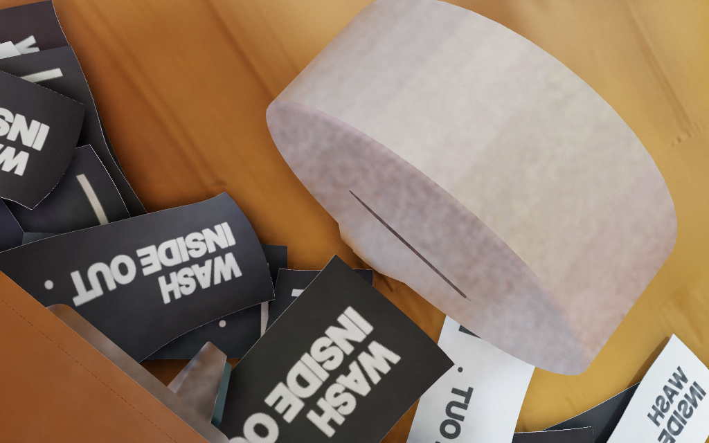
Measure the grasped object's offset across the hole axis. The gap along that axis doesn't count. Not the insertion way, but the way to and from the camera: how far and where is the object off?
2 mm too far from the camera
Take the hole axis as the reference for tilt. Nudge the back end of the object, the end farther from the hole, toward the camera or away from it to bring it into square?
Toward the camera
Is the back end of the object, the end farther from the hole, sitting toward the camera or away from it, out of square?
Away from it
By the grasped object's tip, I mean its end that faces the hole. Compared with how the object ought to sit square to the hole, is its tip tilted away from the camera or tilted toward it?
Toward it
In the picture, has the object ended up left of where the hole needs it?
No
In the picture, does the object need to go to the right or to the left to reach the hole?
It needs to go to the left.
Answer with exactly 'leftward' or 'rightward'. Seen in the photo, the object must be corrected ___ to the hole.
leftward
